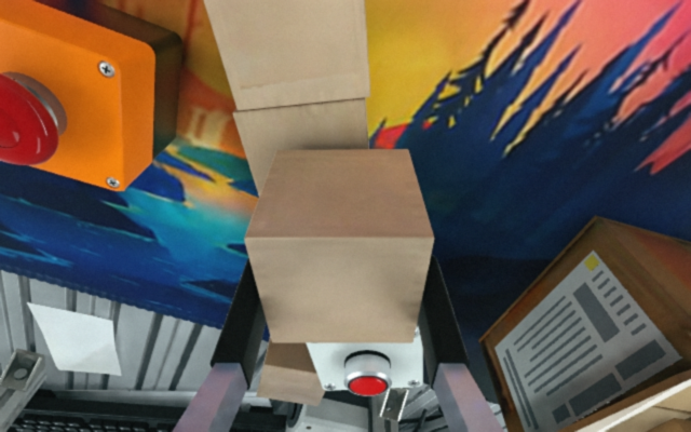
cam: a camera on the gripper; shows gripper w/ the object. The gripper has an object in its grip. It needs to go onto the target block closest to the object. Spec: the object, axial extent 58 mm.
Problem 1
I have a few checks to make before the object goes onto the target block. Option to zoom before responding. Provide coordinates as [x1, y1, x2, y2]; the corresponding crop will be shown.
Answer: [70, 52, 450, 432]
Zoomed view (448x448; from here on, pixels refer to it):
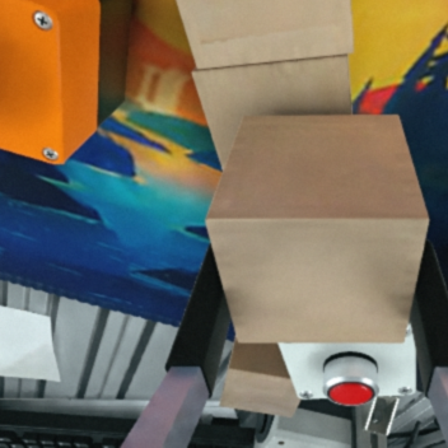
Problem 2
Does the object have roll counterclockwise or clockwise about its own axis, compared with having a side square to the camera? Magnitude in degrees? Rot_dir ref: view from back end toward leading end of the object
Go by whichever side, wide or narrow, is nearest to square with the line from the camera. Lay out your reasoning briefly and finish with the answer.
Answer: Across its leading end, its midline runs from (252, 178) to (391, 177)
Square to the camera, that would run from (252, 175) to (391, 179)
So it's rolled about 2° counterclockwise
Final answer: Counterclockwise, 2°
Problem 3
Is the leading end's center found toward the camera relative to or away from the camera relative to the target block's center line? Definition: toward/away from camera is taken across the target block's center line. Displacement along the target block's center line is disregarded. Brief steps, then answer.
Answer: Leading end at (321, 177), target block at (281, 134)
Gap along the axis ≈ 6.8 mm
Pushed straight on, it lands at (322, 168)
Its miss has a component of 28.0 px away from the camera
Scale that way ≈ 2.03 px/mm
Offset = 28.0 / 2.03 = 13.8 mm
Final answer: Away
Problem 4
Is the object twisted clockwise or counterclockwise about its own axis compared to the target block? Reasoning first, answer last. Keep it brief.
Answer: Across its leading end, its midline runs from (252, 178) to (391, 177)
Matched to the target block, that would run from (253, 183) to (392, 171)
So it's rolled about 6° clockwise
Final answer: Clockwise
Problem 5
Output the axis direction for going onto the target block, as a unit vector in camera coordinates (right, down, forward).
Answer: [0.03, -0.60, 0.80]
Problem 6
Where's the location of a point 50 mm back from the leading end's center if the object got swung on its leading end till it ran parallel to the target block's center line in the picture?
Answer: (316, 267)
